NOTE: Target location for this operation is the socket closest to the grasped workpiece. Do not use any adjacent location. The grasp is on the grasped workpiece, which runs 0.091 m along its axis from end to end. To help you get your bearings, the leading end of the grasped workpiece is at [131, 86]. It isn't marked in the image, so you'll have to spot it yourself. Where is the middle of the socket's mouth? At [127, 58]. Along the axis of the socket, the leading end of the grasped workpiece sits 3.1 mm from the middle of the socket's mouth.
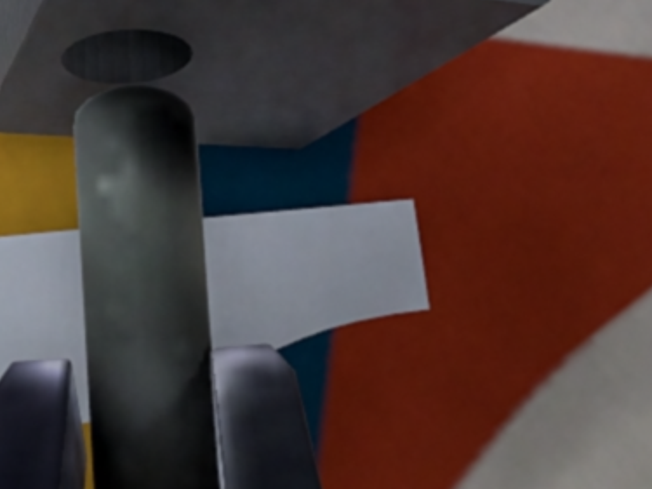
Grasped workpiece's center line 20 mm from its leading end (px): [141, 244]
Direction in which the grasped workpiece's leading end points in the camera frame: [-0.07, -0.99, 0.11]
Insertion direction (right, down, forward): [-0.06, -0.95, 0.29]
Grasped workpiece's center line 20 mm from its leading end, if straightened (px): [140, 241]
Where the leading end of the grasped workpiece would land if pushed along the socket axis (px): [130, 64]
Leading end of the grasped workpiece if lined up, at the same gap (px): [128, 81]
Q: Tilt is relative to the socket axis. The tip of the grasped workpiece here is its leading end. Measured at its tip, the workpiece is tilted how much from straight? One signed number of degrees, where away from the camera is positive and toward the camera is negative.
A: -11°
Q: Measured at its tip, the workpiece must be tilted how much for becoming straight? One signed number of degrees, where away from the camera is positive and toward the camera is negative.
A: +11°
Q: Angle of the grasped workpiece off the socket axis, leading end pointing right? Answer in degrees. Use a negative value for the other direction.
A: 0
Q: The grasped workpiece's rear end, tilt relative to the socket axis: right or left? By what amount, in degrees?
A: 0 degrees
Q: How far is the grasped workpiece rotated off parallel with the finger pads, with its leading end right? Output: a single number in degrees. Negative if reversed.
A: 1
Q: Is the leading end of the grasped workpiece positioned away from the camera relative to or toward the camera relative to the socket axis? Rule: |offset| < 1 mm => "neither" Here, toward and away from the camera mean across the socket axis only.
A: Away
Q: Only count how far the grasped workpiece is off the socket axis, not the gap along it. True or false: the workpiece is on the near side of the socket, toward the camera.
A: False
